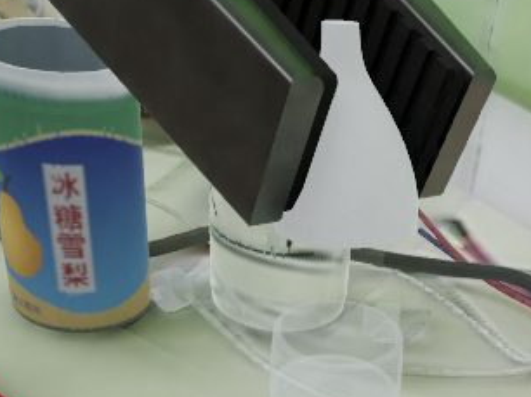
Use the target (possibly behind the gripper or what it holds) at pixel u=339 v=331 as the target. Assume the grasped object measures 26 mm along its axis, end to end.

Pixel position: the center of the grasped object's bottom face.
[345, 227]

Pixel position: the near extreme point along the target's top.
[336, 368]

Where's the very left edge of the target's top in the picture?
[273, 324]

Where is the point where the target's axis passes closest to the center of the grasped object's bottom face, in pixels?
[347, 228]

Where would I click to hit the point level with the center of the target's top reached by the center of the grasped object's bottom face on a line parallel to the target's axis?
[337, 329]

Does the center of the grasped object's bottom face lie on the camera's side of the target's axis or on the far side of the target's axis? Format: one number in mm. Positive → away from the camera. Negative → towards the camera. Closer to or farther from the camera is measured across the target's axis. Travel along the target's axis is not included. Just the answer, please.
+0.3

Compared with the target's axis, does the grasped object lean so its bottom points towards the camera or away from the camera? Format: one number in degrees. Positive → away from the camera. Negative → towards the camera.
-10

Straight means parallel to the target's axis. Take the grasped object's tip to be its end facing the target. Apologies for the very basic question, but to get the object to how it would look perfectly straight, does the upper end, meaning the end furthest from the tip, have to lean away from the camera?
No

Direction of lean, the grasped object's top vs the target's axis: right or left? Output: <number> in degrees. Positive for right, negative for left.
-6

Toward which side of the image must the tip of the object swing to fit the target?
Left
